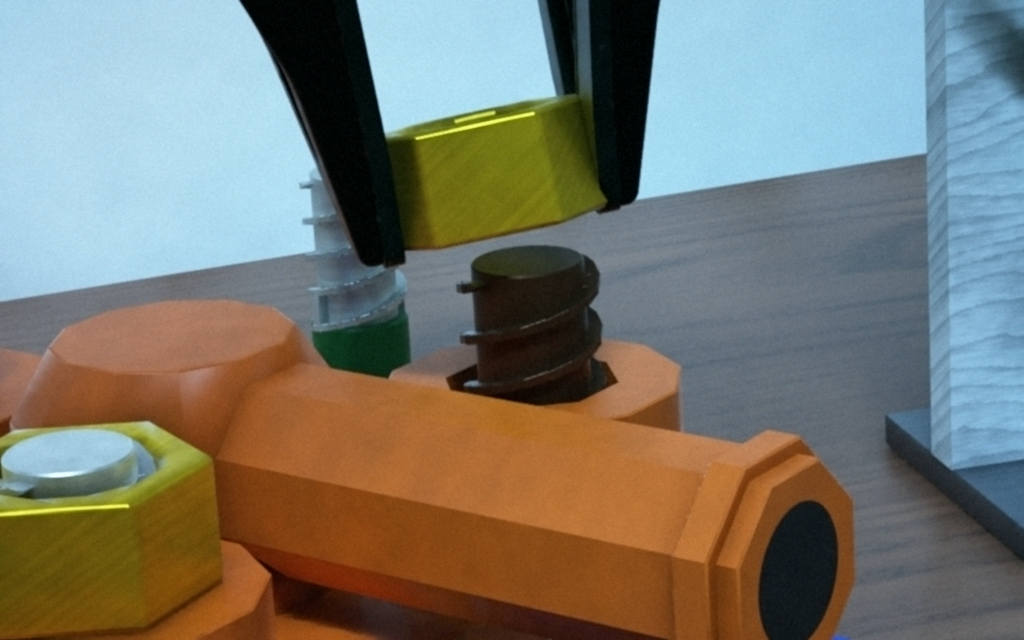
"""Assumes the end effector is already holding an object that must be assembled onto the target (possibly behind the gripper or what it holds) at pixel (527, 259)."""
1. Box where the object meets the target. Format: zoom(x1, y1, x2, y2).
zoom(290, 60, 660, 430)
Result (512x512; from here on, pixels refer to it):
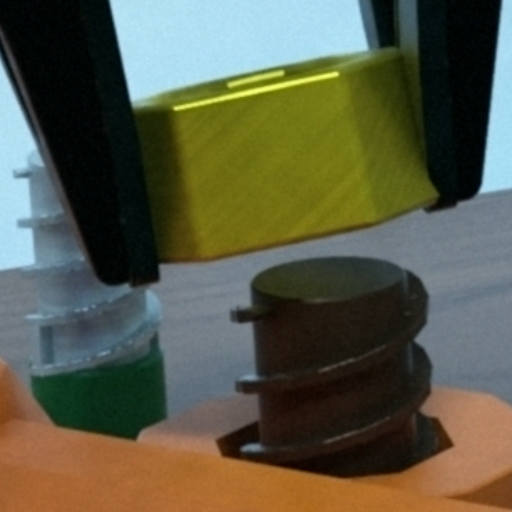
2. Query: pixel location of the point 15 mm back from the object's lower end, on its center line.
[256, 87]
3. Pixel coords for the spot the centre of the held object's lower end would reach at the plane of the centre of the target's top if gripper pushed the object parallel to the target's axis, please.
[290, 277]
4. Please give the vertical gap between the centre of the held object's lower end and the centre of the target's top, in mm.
5 mm
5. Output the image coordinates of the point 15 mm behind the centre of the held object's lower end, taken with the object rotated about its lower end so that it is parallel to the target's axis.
[279, 88]
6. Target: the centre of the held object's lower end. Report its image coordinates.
[287, 232]
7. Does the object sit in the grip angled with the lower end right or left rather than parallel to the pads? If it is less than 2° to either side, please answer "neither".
neither
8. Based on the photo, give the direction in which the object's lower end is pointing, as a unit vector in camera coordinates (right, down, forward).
[0.21, 0.97, 0.12]
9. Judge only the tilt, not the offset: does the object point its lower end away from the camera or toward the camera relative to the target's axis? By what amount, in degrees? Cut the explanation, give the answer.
Toward, 10°
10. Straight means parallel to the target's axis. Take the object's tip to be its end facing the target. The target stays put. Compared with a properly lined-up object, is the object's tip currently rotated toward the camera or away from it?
The tip is rotated 10° toward the camera.
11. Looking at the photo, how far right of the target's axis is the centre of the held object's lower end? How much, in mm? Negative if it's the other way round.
-4
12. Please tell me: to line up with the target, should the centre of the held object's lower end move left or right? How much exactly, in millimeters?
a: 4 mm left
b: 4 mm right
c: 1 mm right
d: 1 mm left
b
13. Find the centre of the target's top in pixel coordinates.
[328, 276]
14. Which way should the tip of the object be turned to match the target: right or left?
Left
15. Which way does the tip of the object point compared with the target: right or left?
Right
